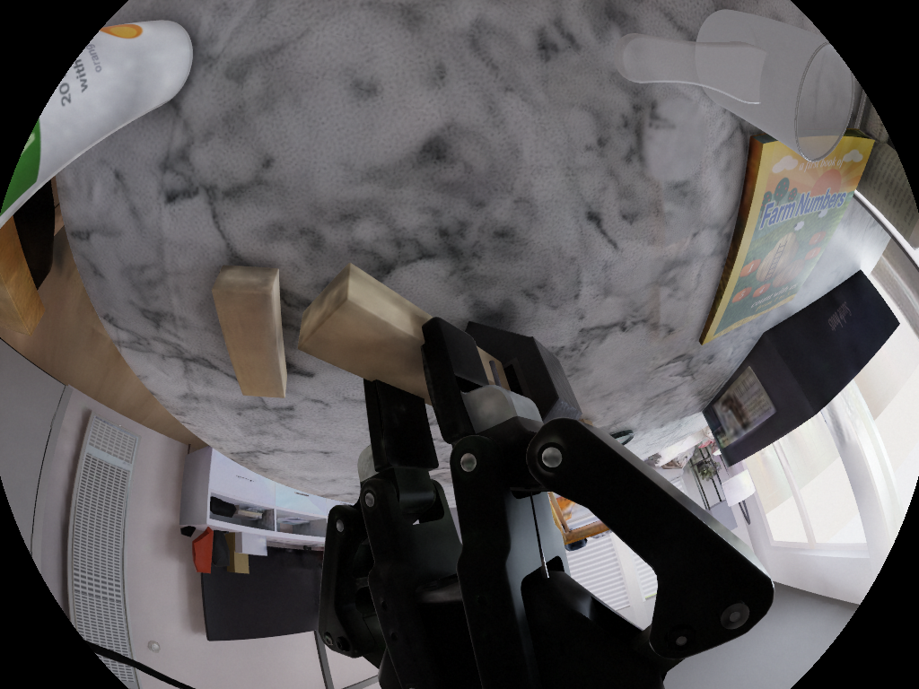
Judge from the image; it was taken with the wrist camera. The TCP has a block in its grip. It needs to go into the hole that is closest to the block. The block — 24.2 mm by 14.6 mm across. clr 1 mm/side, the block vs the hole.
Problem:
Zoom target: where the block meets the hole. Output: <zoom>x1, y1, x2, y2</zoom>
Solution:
<zoom>290, 270, 600, 580</zoom>
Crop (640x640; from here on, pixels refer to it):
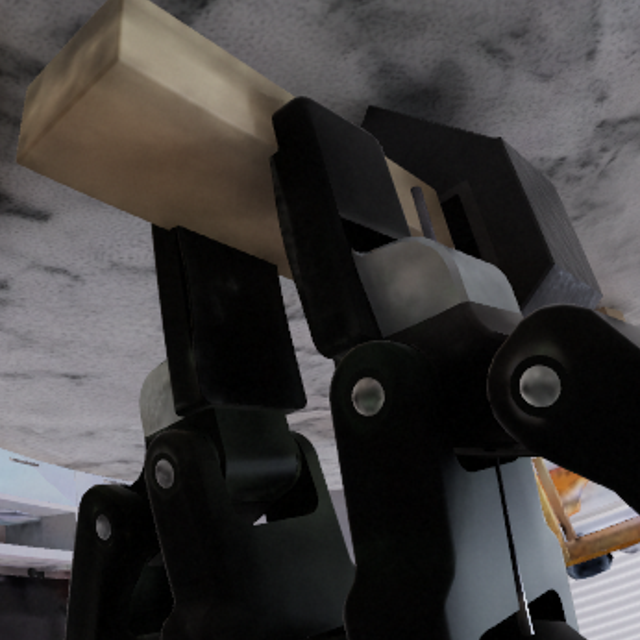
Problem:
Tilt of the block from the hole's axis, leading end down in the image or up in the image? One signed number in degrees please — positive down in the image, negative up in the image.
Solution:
+1
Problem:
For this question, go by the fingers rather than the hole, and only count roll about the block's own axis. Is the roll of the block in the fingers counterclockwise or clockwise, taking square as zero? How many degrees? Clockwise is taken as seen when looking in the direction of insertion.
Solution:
1° counterclockwise
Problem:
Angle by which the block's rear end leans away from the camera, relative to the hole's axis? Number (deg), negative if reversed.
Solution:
+1
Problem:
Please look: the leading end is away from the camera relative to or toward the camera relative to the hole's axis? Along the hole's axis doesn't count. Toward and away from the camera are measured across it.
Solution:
Away
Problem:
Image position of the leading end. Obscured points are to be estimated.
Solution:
(396, 248)
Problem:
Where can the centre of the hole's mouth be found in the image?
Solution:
(416, 258)
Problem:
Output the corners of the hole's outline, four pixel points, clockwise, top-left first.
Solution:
(357, 253), (458, 193), (484, 264), (374, 322)
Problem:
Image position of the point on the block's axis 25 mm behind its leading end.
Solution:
(314, 206)
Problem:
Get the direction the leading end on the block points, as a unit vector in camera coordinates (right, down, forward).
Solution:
[0.62, 0.39, 0.68]
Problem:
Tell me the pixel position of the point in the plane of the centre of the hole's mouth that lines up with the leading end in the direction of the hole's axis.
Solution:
(405, 253)
